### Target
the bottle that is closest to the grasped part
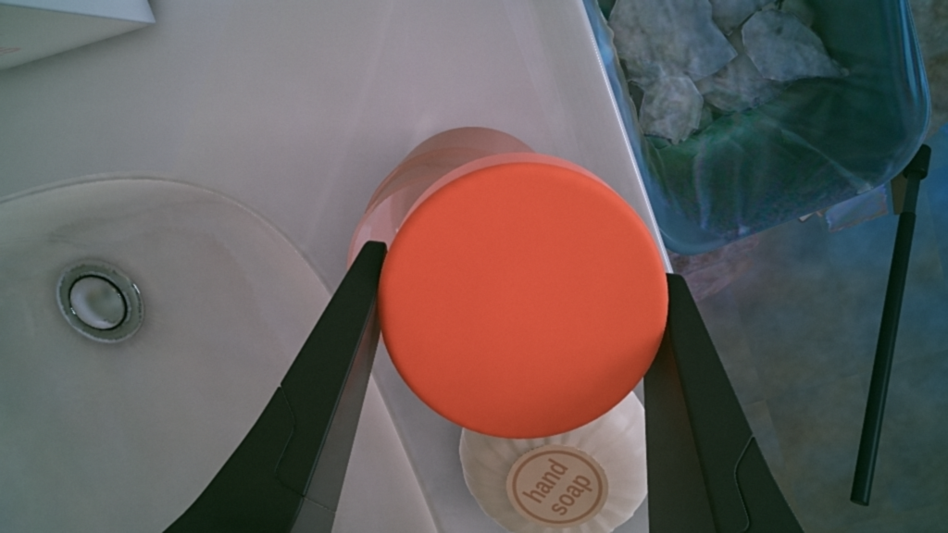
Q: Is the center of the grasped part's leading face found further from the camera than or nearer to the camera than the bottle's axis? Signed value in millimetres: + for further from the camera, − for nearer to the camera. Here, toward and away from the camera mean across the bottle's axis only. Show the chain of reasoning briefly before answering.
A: Leading end at (518, 284), bottle at (451, 278)
Gap along the axis ≈ 6.5 mm
Pushed straight on, it lands at (519, 273)
Its miss has a component of 20.3 px nearer to the camera
Scale that way ≈ 4.12 px/mm
Offset = 20.3 / 4.12 = 4.9 mm
Final answer: -4.9
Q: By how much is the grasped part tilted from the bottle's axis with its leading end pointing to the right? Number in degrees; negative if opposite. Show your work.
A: Leading end at (518, 284)
10 mm back along its center line: (520, 298)
If it were straight, that would be at (516, 303)
The difference has a component of 2.9 px to the right
At about 5.0 px/mm, that's 2.9 / 5.0 = 0.6 mm
Its rear end leans asin(0.6 / 10) = 3° that way, so its leading end points to the left
Final answer: -3
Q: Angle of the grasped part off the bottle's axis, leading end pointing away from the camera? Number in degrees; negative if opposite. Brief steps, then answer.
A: Leading end at (518, 284)
10 mm back along its center line: (520, 298)
If it were straight, that would be at (516, 303)
The difference has a component of 5.5 px nearer to the camera
At about 4.59 px/mm, that's 5.5 / 4.59 = 1.2 mm
Its rear end leans asin(1.2 / 10) = 7° that way, so its leading end points further from the camera
Final answer: 7
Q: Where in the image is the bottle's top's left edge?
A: (346, 255)
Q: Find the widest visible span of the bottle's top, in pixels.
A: 214 px
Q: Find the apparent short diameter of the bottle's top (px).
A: 195 px
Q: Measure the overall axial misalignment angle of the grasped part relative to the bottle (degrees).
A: 8 degrees
